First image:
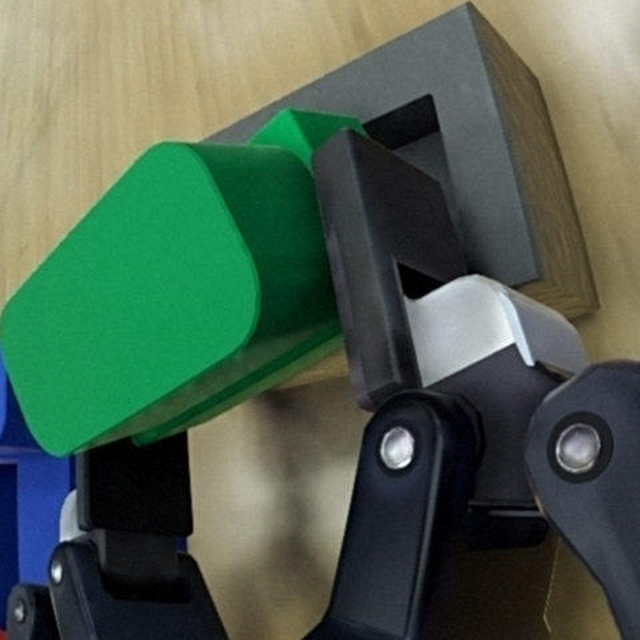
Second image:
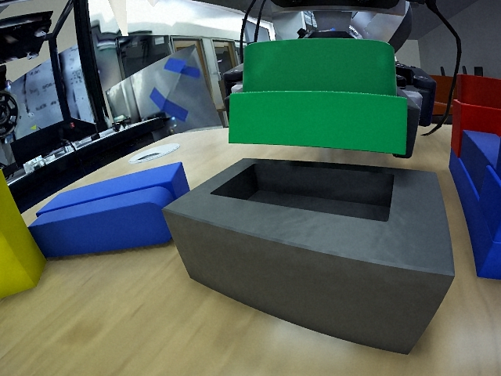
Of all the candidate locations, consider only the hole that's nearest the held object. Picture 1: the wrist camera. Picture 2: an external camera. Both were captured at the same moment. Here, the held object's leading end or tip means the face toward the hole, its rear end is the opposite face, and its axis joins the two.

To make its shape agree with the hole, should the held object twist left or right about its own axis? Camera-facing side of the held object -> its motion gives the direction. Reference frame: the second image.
Left

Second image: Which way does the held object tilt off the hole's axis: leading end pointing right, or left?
Left

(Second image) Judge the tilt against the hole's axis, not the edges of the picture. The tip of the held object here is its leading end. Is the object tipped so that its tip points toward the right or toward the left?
Its tip points toward the left.

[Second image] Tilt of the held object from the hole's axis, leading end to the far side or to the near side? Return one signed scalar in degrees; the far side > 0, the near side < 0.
-16

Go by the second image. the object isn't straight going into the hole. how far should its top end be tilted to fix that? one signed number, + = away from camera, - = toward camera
-16°

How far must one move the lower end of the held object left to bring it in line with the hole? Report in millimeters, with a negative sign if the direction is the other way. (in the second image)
6.8

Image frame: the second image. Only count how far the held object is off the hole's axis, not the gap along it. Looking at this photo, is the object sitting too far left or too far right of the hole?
It's sitting too far right.

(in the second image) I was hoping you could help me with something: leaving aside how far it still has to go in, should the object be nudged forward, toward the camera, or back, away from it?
forward
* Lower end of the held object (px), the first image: (271, 288)
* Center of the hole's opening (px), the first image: (305, 227)
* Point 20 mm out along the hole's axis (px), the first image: (235, 200)
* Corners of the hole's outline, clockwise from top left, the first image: (190, 203), (432, 91), (467, 258), (196, 339)
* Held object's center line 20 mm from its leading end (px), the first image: (193, 304)
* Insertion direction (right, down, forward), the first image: [0.67, 0.29, 0.69]
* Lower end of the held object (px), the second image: (317, 146)
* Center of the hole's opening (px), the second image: (302, 184)
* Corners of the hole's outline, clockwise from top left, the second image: (208, 193), (254, 163), (394, 174), (388, 222)
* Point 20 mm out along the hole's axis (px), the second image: (297, 130)
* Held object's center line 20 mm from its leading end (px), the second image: (319, 96)
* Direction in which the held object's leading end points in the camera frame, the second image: [-0.03, 0.98, 0.19]
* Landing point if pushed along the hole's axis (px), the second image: (319, 170)
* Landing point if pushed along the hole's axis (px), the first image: (305, 296)

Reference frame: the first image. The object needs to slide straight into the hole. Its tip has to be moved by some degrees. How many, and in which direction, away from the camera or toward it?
7 degrees, toward the camera.

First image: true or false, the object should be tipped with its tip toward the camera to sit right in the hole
true

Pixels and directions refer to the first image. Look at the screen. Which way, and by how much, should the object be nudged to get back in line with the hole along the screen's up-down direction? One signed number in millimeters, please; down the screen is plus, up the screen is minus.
-12.9 mm
